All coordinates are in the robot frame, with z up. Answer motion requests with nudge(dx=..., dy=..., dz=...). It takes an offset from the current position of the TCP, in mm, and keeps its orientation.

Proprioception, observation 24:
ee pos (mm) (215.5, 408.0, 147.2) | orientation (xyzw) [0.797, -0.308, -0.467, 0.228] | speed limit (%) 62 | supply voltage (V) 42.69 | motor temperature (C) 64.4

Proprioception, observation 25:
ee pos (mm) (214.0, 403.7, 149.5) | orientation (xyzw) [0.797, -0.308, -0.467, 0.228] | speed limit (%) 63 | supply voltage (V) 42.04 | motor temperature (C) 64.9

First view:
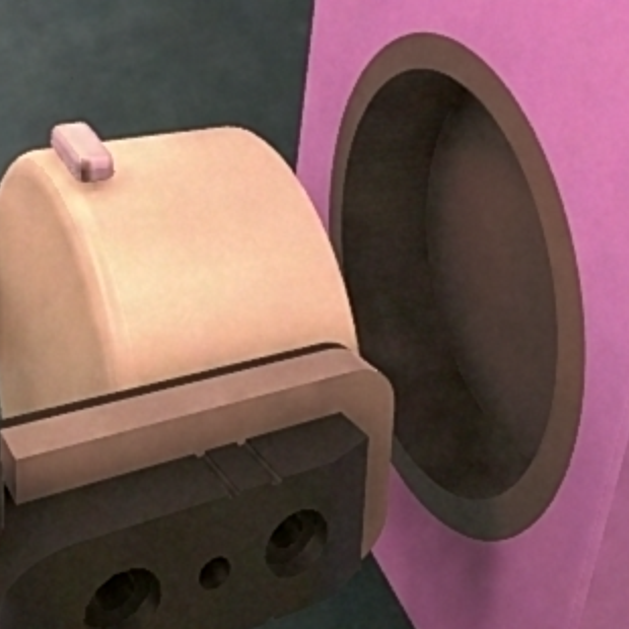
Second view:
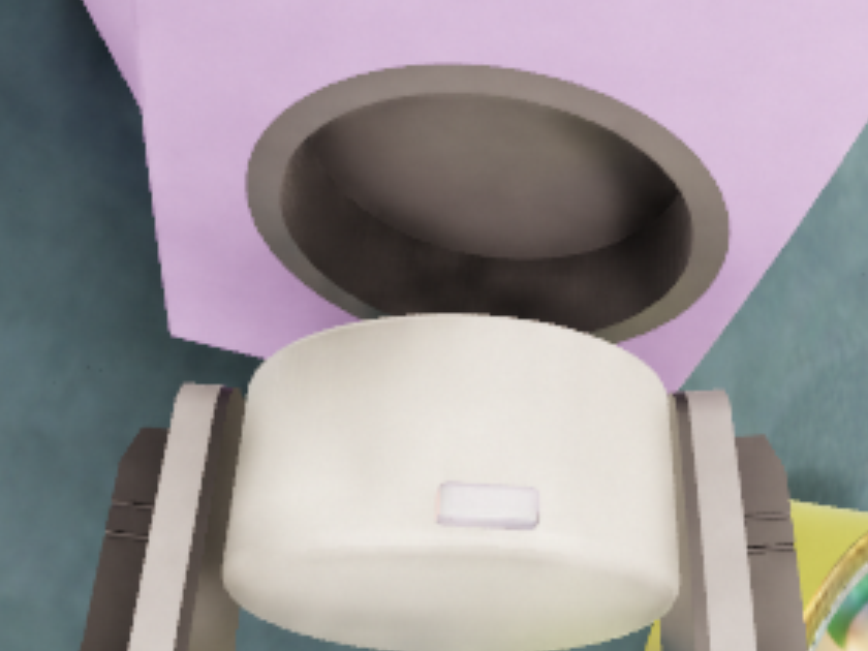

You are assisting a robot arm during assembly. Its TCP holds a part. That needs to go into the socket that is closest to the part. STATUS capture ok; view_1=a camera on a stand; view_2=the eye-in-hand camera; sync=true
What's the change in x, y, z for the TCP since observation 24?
(-1.5, -4.3, 2.3)
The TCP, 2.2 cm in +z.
nudge(dx=0.0, dy=0.0, dz=22.0)
